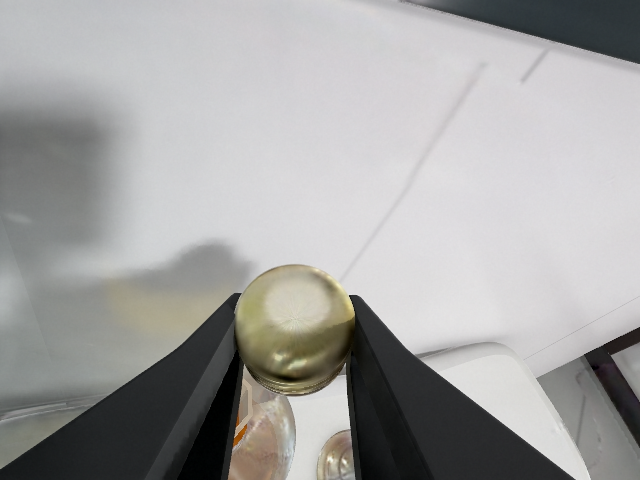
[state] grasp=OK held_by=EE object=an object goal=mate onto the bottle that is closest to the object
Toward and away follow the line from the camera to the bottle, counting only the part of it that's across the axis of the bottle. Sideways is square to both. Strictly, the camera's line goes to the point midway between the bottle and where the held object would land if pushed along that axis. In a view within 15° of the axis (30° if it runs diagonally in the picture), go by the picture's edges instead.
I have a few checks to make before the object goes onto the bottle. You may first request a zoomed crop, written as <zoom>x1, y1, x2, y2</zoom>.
<zoom>200, 190, 470, 460</zoom>
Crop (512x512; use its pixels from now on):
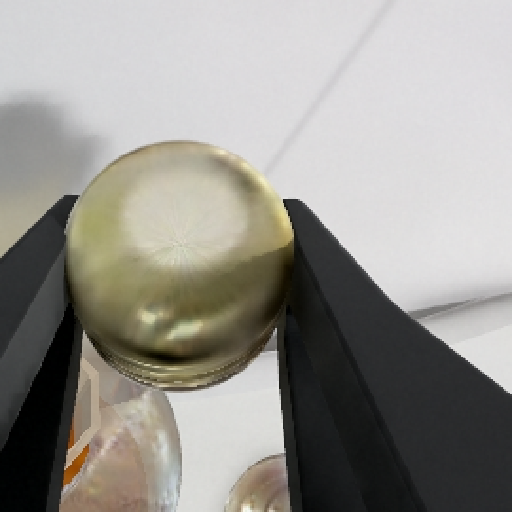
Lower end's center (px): (180, 283)
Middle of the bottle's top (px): (32, 402)
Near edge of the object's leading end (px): (129, 380)
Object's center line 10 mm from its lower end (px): (182, 265)
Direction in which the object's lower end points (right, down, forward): [-0.07, 0.44, 0.89]
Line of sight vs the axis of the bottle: 18.1 degrees
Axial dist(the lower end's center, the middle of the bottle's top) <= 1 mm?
No
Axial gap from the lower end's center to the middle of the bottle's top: 35 mm
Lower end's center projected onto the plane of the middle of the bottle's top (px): (121, 367)
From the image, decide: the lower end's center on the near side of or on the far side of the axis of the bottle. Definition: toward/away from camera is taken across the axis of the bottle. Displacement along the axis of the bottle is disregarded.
Far side
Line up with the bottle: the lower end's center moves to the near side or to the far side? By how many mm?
Near side, 13 mm
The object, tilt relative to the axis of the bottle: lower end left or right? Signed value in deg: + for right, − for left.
8.4
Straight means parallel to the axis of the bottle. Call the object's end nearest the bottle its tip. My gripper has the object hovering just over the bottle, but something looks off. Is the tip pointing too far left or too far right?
Too far right.
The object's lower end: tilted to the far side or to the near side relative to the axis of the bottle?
Far side
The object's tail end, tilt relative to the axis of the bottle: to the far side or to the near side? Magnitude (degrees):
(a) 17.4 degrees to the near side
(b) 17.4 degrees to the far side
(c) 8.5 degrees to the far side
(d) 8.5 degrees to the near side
a
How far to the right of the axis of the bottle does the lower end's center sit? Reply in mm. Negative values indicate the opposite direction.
10
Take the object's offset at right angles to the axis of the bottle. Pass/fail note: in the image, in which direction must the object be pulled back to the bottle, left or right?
Left
